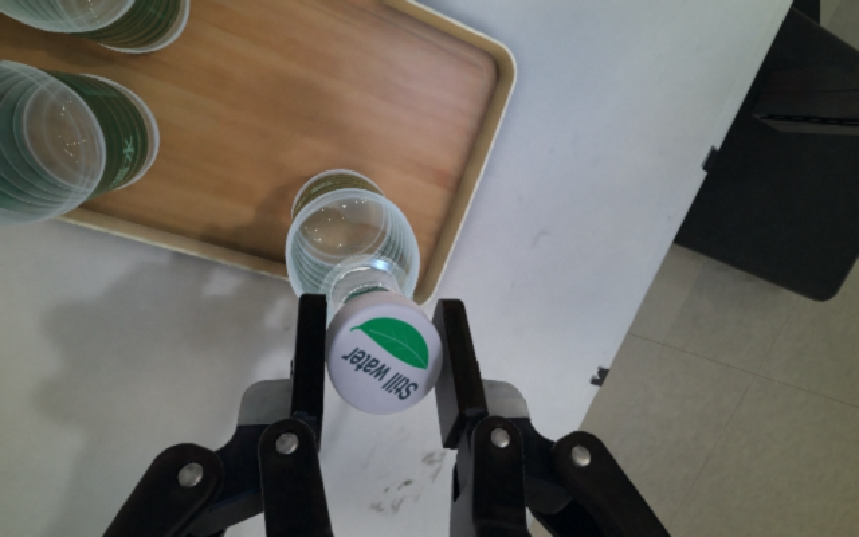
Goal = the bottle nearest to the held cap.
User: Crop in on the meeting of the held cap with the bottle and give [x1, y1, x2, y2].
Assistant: [260, 240, 460, 440]
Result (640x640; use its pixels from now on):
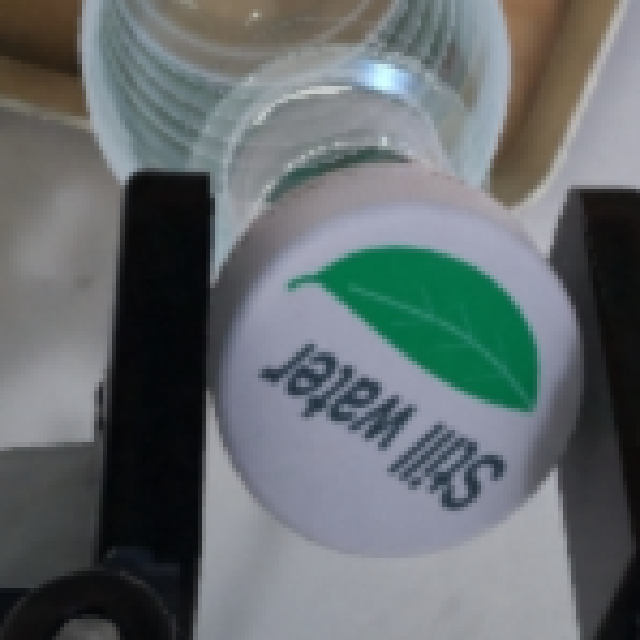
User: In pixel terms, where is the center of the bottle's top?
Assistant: [356, 244]
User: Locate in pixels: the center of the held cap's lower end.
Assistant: [382, 334]
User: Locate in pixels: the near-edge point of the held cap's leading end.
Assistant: [331, 170]
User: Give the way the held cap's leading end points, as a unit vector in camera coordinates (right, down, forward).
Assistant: [-0.22, -0.13, 0.97]
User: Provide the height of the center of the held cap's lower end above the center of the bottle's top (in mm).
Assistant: 21.8
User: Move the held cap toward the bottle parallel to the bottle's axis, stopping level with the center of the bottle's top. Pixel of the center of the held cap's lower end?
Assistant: [355, 244]
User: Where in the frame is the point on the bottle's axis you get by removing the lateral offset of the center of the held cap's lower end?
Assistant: [383, 334]
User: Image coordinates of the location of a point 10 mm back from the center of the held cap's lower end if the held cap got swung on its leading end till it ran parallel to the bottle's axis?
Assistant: [398, 383]
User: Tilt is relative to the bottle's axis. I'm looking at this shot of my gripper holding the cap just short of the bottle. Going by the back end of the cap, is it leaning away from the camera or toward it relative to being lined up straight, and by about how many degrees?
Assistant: Toward the camera, 9°
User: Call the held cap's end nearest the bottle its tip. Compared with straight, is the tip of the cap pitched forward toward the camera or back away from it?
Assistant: The tip is pitched back away from the camera.
